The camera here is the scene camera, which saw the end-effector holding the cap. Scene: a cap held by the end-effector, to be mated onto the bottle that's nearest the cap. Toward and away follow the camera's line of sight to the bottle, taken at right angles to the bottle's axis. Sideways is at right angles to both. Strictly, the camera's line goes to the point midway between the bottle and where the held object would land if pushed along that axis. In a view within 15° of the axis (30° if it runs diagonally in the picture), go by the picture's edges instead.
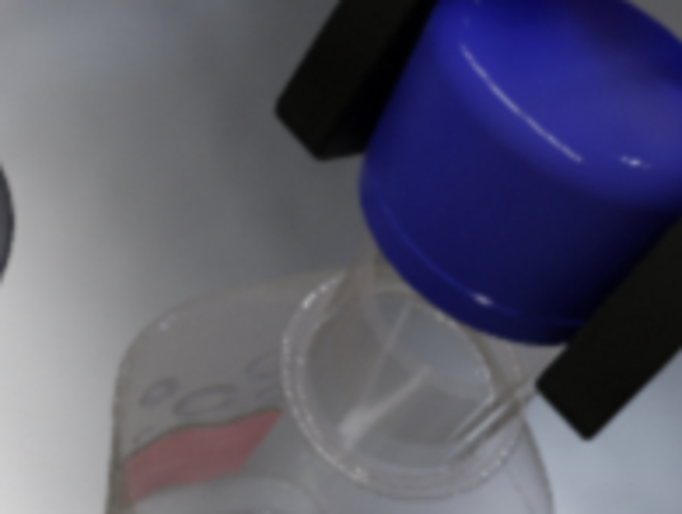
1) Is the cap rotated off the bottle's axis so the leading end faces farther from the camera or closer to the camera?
closer
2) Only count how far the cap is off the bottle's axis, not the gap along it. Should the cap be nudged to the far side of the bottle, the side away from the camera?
No
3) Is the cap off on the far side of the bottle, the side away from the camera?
Yes
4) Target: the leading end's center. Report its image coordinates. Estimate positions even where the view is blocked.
[502, 218]
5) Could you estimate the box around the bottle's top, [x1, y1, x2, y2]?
[356, 192, 577, 401]
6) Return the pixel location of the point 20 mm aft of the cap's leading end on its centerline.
[594, 73]
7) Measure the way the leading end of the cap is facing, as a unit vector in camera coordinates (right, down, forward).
[-0.30, 0.65, 0.69]
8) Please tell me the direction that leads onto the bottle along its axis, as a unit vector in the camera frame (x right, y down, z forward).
[-0.27, 0.58, 0.77]
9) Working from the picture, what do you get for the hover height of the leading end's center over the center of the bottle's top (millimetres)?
7 mm
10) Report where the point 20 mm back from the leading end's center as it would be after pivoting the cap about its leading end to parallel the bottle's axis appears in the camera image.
[592, 87]
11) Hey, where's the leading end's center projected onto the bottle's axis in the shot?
[497, 256]
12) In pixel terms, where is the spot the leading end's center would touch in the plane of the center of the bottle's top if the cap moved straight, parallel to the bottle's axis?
[477, 254]
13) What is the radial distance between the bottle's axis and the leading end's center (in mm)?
5 mm
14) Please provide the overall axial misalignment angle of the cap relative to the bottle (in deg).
6°
